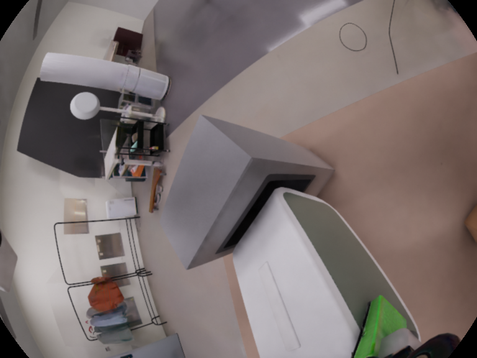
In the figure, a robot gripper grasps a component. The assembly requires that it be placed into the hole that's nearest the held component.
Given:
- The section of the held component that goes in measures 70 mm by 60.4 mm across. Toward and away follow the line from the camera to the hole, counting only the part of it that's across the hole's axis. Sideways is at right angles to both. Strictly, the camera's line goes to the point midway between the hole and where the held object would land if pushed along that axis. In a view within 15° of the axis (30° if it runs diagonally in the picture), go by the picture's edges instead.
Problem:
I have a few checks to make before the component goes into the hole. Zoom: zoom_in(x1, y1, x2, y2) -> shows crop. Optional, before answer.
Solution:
zoom_in(180, 98, 440, 358)
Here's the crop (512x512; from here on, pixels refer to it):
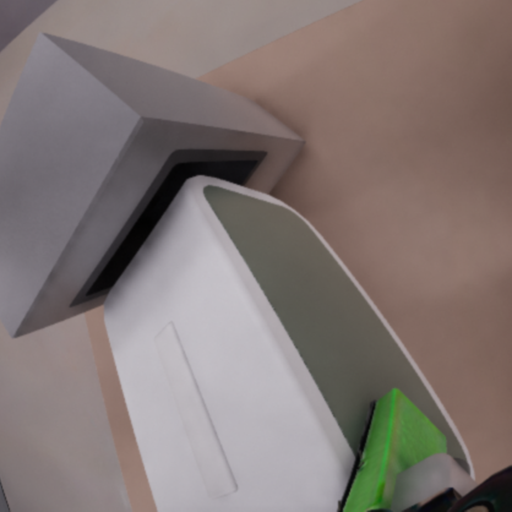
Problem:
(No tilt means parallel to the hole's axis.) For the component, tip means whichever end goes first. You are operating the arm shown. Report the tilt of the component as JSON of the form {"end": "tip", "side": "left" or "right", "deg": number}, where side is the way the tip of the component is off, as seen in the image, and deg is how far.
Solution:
{"end": "tip", "side": "right", "deg": 13}
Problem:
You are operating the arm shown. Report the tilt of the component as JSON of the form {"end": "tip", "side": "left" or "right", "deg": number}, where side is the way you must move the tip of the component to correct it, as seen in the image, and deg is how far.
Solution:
{"end": "tip", "side": "left", "deg": 13}
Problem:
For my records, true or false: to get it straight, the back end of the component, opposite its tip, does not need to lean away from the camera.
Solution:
False
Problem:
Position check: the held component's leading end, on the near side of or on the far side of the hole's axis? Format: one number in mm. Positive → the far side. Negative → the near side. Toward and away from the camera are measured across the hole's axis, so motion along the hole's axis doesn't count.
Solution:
+2.7
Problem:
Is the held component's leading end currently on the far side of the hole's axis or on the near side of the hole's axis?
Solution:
Far side
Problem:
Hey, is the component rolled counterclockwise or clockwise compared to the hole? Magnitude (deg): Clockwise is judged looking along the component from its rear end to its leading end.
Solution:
Counterclockwise, 1°
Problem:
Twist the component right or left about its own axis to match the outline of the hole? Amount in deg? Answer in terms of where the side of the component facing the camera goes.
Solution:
Right, 1°
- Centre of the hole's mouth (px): [182, 223]
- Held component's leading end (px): [199, 241]
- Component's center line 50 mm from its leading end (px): [253, 344]
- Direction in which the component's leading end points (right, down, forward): [-0.22, -0.55, 0.81]
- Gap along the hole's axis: 9.8 mm
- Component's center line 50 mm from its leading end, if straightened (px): [285, 328]
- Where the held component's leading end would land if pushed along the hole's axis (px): [183, 224]
